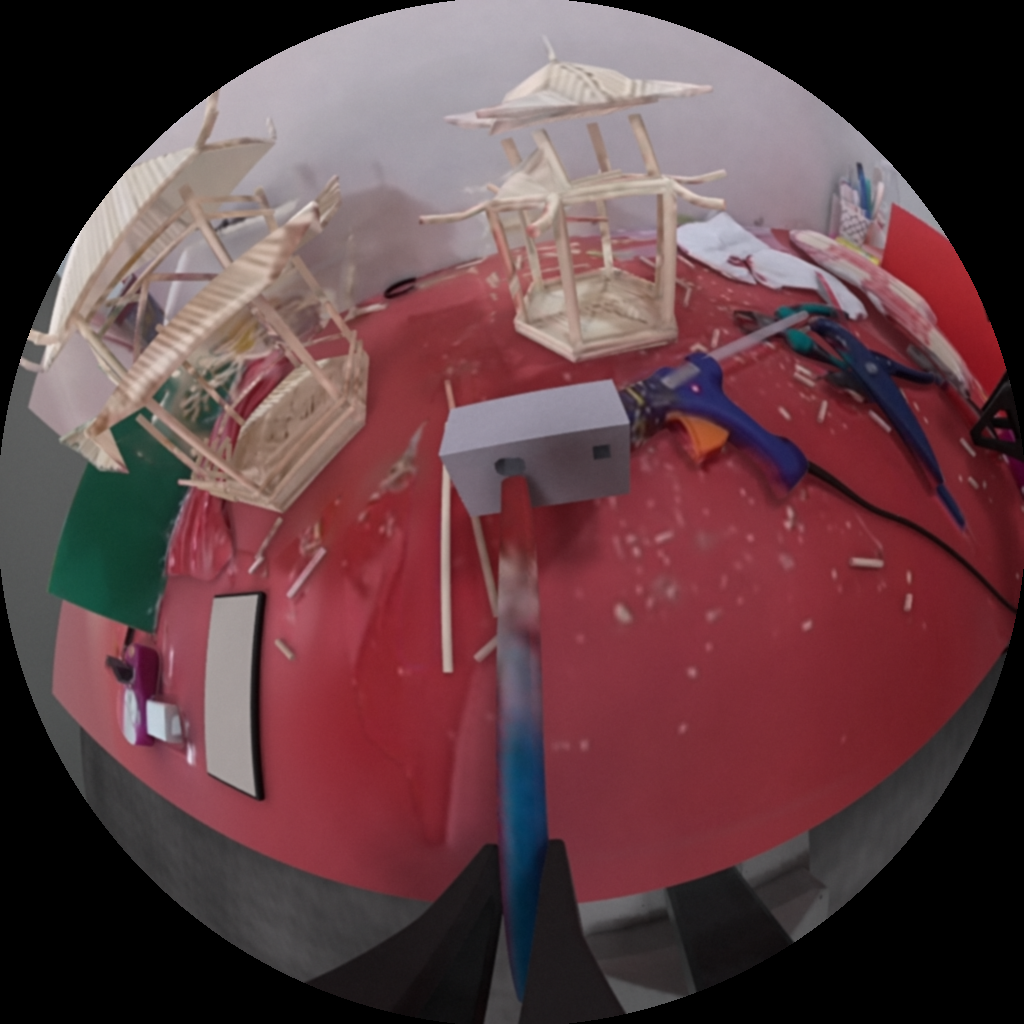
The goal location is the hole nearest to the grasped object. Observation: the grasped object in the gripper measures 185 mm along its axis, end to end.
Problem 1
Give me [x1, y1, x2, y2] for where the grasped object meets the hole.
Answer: [440, 440, 590, 590]
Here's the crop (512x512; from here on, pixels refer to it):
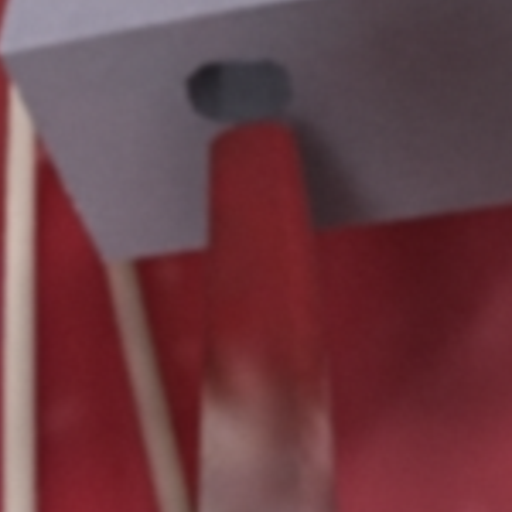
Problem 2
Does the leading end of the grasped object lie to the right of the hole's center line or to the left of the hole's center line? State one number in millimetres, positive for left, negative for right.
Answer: -1.7
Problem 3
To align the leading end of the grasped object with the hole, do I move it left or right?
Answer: left
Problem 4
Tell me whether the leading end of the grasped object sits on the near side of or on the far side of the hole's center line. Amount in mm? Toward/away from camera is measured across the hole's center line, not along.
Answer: far side, 4.5 mm
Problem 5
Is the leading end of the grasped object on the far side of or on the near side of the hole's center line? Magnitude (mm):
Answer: far side, 4.5 mm
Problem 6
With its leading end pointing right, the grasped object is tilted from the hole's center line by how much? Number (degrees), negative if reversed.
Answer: -3
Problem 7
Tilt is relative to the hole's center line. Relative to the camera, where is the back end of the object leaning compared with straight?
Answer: Away from the camera
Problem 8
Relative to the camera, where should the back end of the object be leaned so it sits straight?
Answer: Toward the camera
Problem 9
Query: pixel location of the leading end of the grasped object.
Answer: (254,146)
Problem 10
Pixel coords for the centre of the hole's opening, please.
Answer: (239,90)
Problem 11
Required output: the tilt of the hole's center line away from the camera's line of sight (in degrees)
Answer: 43°
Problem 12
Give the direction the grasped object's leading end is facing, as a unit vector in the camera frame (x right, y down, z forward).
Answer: [-0.03, -0.82, 0.57]
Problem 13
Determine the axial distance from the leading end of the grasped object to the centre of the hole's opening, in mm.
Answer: 4.2 mm
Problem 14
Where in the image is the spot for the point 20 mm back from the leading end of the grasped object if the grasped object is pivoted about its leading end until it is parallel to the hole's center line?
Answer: (251,290)
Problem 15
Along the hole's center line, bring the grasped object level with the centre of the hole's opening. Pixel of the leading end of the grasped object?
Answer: (254,120)
